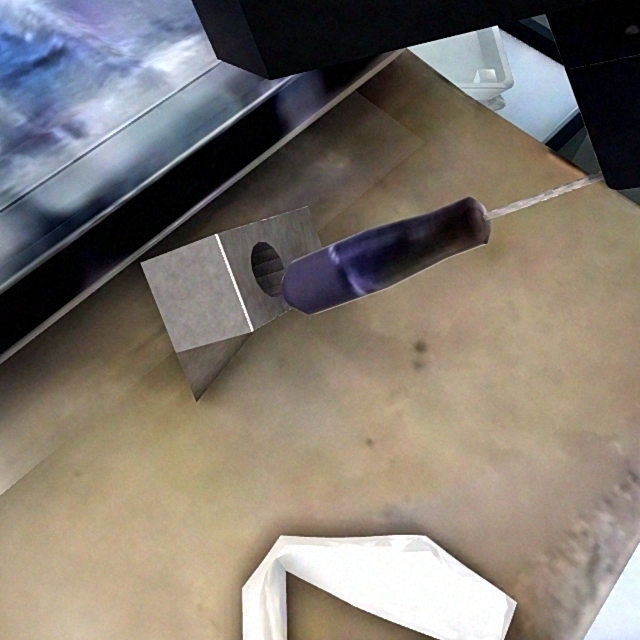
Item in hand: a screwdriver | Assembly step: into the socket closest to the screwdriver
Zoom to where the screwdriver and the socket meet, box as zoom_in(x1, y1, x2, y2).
zoom_in(210, 110, 510, 410)
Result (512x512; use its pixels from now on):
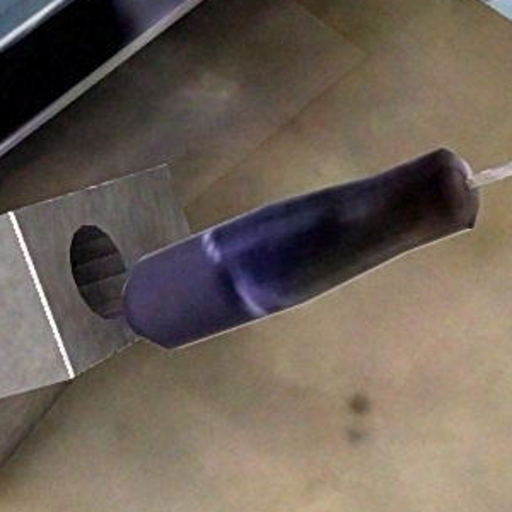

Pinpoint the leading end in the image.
(139, 311)

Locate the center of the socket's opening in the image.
(100, 272)

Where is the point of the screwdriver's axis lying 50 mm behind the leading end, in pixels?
(418, 204)

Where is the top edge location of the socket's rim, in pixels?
(85, 224)

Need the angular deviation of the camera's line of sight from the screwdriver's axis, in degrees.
56.3°

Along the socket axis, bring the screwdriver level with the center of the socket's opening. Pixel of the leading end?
(107, 320)

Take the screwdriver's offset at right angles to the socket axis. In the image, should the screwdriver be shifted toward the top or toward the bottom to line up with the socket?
Toward the top

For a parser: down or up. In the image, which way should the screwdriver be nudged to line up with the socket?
up

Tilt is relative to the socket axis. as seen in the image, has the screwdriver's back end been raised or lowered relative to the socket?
it's been raised.

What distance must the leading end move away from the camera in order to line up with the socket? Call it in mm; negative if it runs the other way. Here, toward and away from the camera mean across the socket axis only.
+3

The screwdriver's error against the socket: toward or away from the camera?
Toward

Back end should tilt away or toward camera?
away

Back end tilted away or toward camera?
toward
